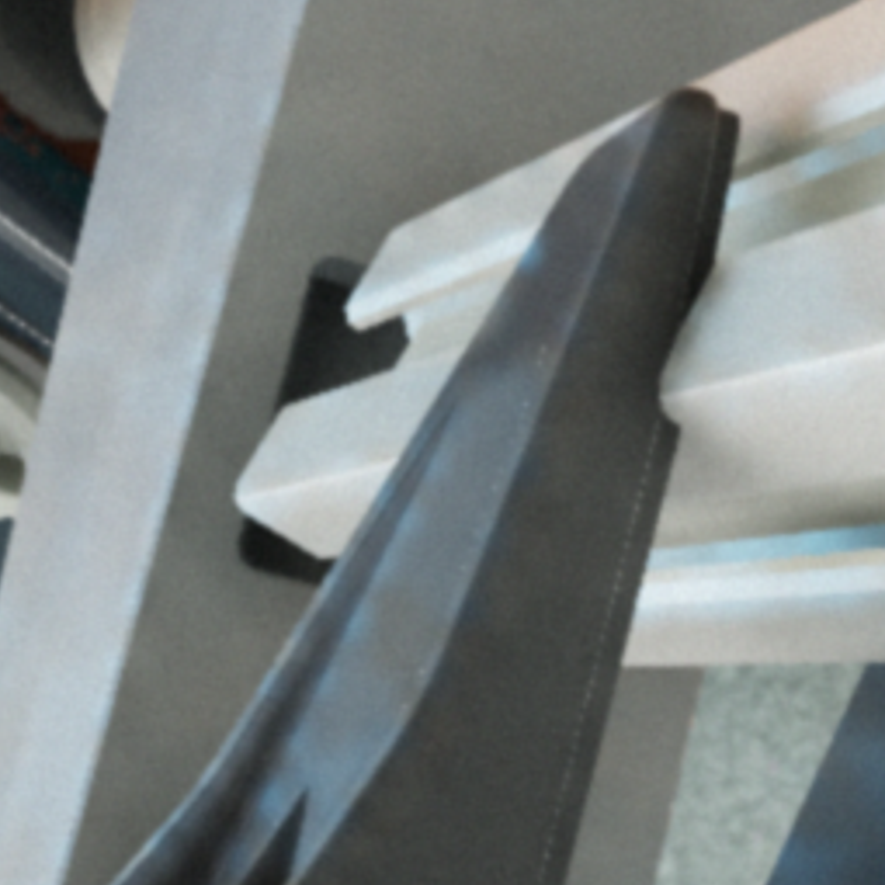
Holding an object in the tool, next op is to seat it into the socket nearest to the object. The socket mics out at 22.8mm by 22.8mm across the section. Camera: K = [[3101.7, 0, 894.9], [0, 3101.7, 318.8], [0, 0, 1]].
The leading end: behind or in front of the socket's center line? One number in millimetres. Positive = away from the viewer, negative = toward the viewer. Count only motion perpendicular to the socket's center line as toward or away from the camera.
-5.4

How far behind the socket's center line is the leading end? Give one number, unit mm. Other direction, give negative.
-5.4

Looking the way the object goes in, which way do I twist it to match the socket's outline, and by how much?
Counterclockwise, 16°

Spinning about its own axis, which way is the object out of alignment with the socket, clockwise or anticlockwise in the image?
It's out clockwise.

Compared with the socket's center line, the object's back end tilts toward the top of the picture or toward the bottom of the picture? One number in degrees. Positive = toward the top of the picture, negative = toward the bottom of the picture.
0

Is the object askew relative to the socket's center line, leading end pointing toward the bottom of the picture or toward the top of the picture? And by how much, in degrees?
0 degrees

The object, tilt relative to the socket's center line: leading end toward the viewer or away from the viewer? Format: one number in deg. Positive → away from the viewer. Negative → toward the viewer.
0

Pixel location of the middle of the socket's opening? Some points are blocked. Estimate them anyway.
(428, 448)

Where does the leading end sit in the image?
(455, 445)

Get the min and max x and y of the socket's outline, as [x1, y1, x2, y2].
[232, 250, 612, 643]

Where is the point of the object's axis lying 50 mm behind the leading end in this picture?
(752, 374)

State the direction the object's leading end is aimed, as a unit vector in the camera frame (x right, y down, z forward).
[-0.42, 0.11, 0.90]

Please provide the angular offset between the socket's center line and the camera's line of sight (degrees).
17 degrees

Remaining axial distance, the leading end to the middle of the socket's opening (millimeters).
24.4 mm

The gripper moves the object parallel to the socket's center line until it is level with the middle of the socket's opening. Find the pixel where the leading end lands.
(355, 467)
